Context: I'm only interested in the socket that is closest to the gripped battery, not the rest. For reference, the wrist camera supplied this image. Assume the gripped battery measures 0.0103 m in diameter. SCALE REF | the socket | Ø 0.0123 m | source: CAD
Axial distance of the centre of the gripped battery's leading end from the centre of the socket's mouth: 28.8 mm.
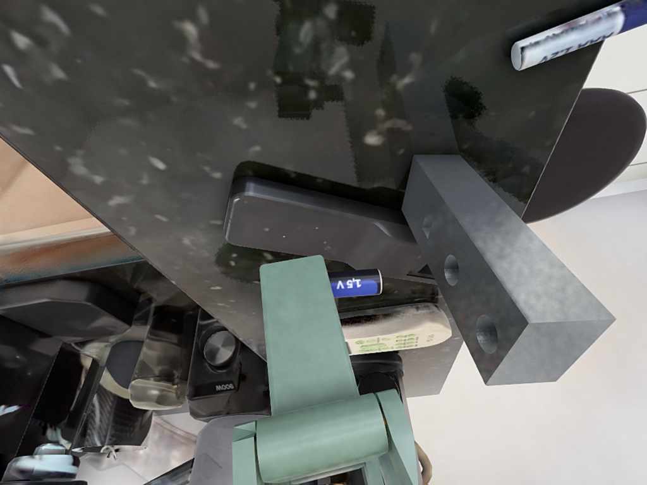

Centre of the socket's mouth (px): [451, 270]
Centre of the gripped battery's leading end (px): [380, 281]
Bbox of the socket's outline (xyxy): [444, 254, 459, 285]
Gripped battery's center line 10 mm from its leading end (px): [354, 283]
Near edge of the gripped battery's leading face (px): [382, 281]
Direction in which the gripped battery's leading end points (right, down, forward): [1.00, -0.07, 0.04]
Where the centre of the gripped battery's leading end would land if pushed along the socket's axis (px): [450, 279]
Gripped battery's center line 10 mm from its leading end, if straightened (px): [355, 282]
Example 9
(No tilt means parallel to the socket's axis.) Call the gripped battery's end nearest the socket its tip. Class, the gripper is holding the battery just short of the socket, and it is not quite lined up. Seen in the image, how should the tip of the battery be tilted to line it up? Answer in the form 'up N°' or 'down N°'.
down 2°
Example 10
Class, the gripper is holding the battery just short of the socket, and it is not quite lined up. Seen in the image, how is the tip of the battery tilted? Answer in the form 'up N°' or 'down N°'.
up 2°
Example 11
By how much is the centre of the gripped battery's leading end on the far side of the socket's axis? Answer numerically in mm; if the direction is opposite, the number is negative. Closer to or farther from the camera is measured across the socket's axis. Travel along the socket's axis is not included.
1
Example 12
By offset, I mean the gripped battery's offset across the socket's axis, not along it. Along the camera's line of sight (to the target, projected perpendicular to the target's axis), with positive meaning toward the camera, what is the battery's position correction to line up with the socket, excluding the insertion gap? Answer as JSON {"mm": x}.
{"mm": 1}
